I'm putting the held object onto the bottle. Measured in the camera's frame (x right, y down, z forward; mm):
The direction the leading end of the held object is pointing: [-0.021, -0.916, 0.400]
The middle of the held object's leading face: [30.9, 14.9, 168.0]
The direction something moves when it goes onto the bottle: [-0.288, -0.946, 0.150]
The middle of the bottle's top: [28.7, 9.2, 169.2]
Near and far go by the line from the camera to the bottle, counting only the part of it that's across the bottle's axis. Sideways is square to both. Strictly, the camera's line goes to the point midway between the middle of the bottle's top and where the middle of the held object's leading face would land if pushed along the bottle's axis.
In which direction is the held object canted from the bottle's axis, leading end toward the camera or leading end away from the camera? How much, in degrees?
Away, 17.6°

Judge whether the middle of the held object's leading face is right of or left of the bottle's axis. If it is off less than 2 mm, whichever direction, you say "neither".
neither

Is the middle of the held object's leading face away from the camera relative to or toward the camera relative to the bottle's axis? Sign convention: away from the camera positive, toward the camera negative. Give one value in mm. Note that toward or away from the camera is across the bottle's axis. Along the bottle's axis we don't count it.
-0.3

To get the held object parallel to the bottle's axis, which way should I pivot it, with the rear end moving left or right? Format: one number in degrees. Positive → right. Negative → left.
11.9
